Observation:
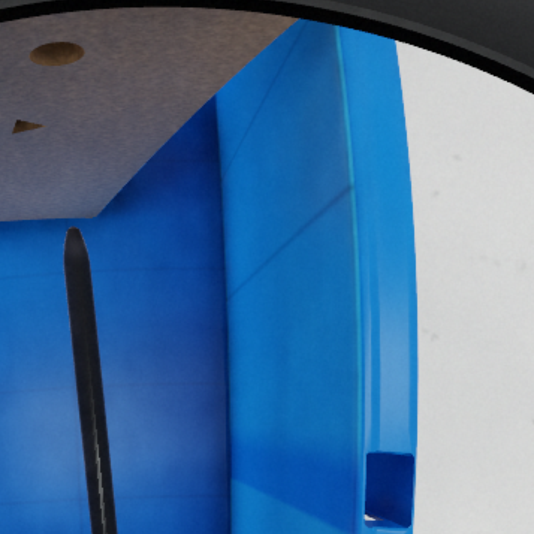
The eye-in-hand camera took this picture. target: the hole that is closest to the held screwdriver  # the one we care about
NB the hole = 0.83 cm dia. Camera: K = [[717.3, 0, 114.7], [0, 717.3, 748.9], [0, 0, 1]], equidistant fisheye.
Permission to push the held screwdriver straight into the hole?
Not yet. Swing the held screwdriver's tail end 3° away from the viewer, pivoting on its leading end. Move the held screwdriver 6.5 mm toward the viewer. Then slide it straight in.
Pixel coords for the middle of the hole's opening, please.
[56, 54]
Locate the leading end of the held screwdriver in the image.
[72, 227]
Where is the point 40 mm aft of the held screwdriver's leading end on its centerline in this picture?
[98, 469]
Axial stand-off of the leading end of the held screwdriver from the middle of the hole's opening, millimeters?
29.5 mm
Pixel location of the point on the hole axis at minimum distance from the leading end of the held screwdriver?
[72, 216]
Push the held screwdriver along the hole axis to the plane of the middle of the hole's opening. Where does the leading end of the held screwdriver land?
[58, 71]
